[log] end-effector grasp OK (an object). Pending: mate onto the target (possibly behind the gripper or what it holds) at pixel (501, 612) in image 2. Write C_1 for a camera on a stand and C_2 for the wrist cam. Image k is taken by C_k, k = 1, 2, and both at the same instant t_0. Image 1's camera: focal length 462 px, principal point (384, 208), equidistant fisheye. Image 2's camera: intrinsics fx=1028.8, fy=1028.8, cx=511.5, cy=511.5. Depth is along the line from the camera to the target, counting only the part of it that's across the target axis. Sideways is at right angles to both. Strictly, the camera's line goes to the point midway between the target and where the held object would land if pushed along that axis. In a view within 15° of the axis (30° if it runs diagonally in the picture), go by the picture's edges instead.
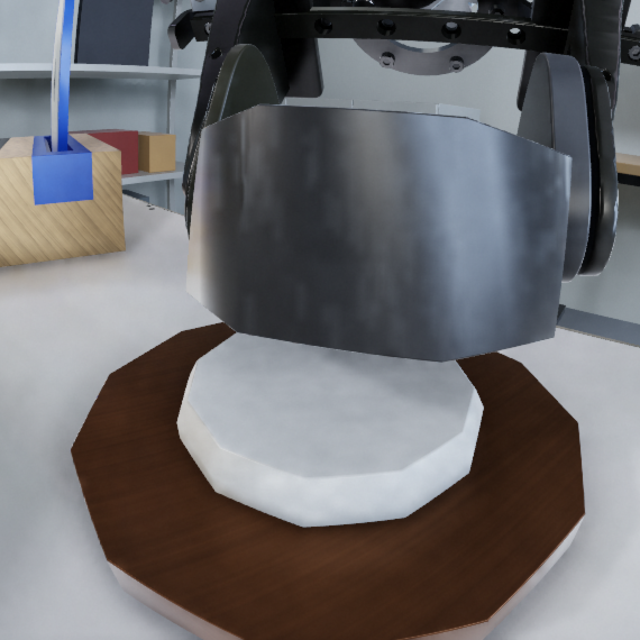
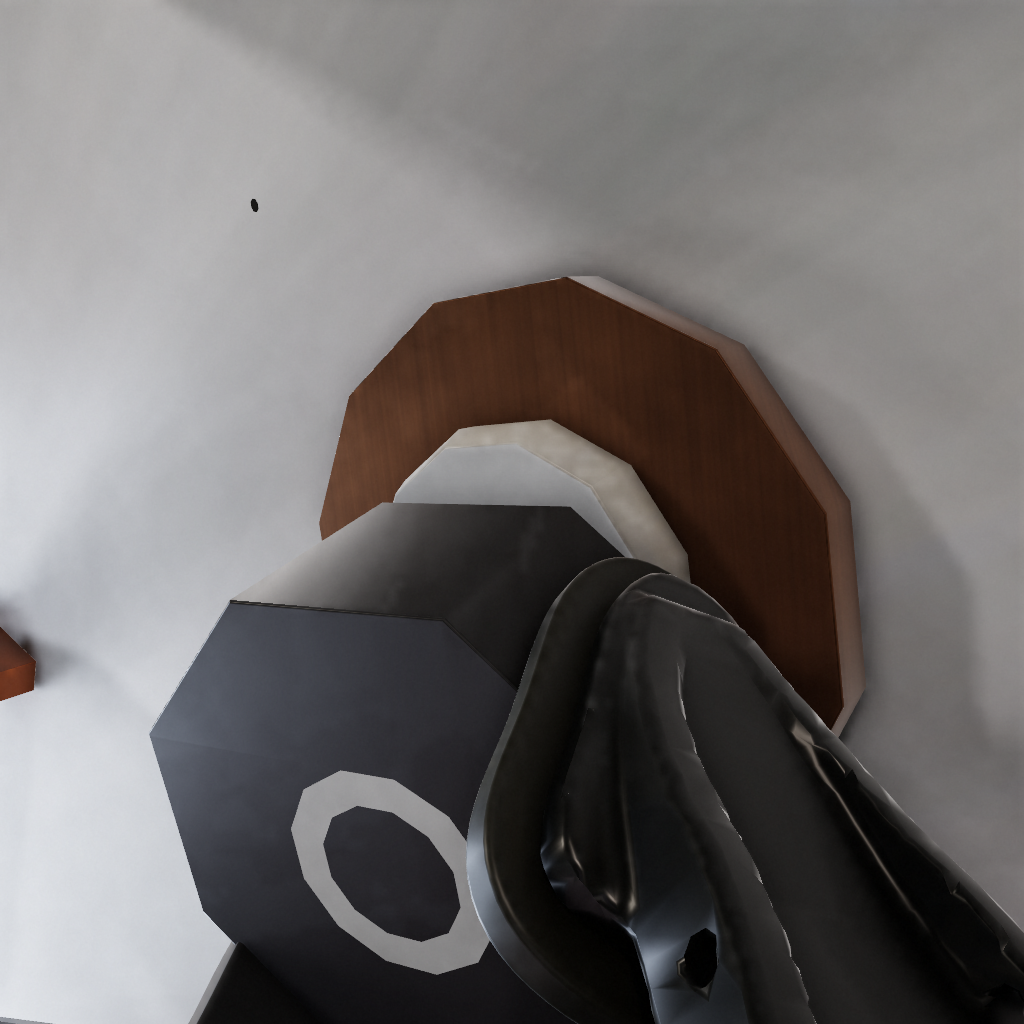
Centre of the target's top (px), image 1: (330, 378)
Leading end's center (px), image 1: (370, 307)
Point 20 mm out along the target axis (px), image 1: (334, 261)
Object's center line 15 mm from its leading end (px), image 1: (378, 223)
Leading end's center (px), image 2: (511, 729)
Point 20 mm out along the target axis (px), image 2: (396, 657)
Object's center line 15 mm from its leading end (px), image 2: (452, 800)
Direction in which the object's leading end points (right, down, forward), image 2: [0.45, -0.36, 0.82]
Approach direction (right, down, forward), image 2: [0.60, -0.18, 0.78]
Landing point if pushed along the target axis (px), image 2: (547, 708)
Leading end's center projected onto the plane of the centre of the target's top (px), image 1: (368, 343)

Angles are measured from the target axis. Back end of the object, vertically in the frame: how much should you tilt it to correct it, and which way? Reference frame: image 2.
13.3°, up

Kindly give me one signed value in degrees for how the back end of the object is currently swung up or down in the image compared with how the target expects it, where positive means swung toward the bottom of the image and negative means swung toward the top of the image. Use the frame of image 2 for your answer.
+13.3°

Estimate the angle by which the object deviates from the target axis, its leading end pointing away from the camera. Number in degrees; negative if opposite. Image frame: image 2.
3.5

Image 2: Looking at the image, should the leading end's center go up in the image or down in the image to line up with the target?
Up
